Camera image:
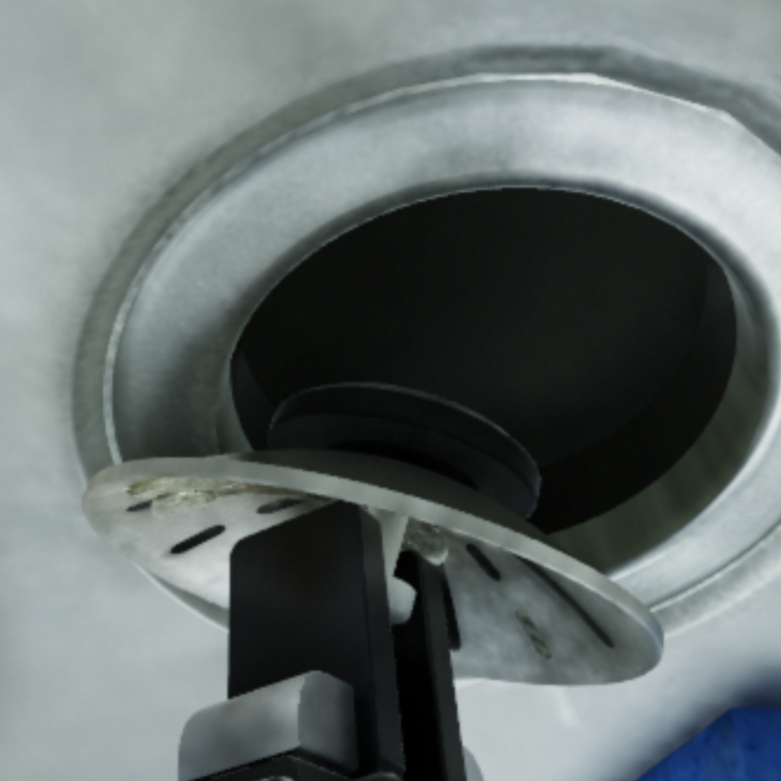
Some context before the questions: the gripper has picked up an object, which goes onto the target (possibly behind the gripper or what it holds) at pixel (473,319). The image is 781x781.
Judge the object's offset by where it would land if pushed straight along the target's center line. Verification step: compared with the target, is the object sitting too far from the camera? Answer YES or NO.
NO
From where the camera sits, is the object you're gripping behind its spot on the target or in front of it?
In front
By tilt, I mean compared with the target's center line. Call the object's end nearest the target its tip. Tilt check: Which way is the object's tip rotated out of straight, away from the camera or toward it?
The tip is rotated 20° toward the camera.
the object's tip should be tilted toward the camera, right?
no
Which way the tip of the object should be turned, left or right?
It should be turned to the left.
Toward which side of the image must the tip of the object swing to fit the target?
Left
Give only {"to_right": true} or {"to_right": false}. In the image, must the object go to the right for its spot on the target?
{"to_right": true}
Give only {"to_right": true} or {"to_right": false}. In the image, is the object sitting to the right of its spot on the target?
{"to_right": false}
